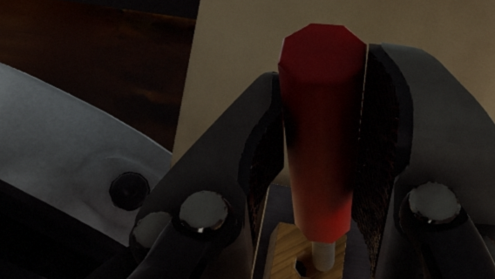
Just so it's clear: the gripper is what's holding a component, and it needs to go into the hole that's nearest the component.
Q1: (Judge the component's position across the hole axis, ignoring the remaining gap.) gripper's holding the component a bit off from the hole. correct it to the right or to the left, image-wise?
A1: to the left
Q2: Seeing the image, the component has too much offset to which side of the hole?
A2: The right
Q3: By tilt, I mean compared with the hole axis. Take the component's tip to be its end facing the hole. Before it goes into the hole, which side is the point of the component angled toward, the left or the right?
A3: It's angled toward the right.
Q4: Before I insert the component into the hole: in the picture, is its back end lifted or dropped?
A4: Lifted
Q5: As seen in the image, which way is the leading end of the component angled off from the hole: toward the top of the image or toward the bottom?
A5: bottom
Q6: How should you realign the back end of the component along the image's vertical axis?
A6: Tilt it down
